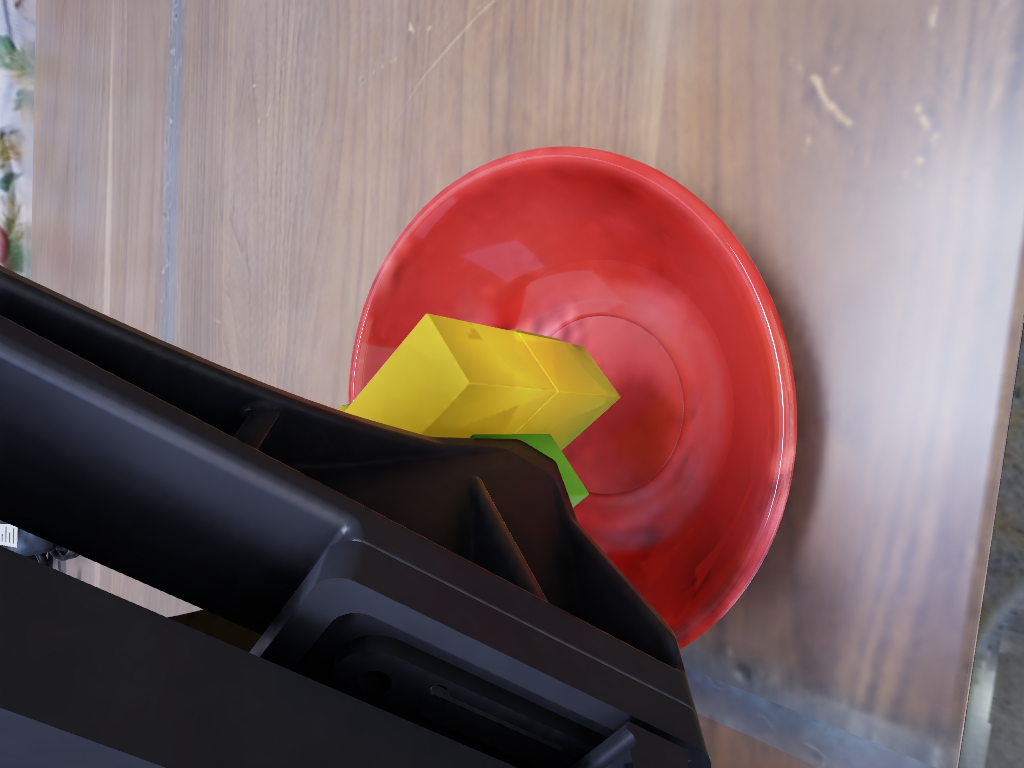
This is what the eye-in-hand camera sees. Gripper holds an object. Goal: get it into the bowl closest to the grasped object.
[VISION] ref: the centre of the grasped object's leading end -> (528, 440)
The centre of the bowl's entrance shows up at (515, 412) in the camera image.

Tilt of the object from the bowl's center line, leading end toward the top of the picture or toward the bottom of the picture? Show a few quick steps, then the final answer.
Leading end at (528, 440)
10 mm back along its center line: (508, 440)
If it were straight, that would be at (508, 443)
The difference has a component of 2.7 px toward the top of the picture
At about 3.48 px/mm, that's 2.7 / 3.48 = 0.8 mm
Its tail end leans asin(0.8 / 10) = 5° that way, so its leading end points toward the bottom of the picture
Answer: Down
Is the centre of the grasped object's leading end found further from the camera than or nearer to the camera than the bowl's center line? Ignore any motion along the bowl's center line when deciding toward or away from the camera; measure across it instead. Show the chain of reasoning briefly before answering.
Leading end at (528, 440), bowl at (515, 412)
Gap along the axis ≈ 3.7 mm
Pushed straight in, it lands at (535, 439)
Its miss has a component of 16.2 px nearer to the camera
Scale that way ≈ 2.65 px/mm
Offset = 16.2 / 2.65 = 6.1 mm
Answer: Nearer
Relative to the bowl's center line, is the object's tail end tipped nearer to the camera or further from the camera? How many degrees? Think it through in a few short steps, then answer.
If it were straight, the object would be seen about 35° from end-on
It's seen about 35° from end-on
Its tail end leans 35 - 35 = 0°
Answer: 0°
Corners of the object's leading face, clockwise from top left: (451, 475), (583, 345), (621, 397), (478, 525)
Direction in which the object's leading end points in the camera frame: [0.60, 0.06, 0.80]
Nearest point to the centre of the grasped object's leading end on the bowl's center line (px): (508, 413)
